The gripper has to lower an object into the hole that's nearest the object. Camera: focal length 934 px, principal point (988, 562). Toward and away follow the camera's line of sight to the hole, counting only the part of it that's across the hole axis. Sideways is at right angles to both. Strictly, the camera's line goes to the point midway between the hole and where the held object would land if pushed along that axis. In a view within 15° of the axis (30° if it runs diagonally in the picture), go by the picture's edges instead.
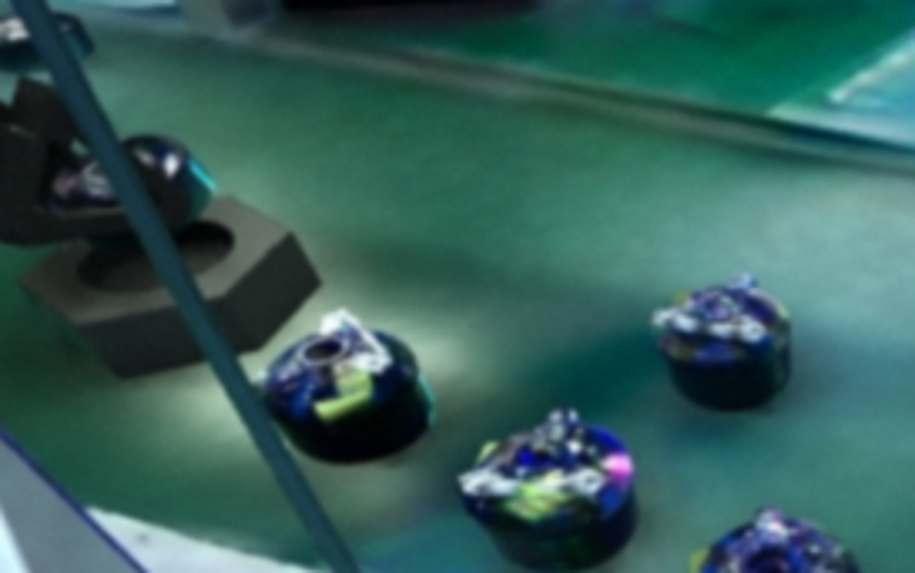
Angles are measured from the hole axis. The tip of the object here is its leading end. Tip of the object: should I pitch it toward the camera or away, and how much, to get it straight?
Toward, 4°
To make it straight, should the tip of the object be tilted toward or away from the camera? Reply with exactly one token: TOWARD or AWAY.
TOWARD
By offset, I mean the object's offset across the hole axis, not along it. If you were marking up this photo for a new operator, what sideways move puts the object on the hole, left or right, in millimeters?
Left, 9 mm
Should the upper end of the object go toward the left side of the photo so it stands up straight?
No
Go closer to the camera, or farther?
Closer.
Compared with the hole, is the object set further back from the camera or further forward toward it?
Further back
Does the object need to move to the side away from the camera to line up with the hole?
No
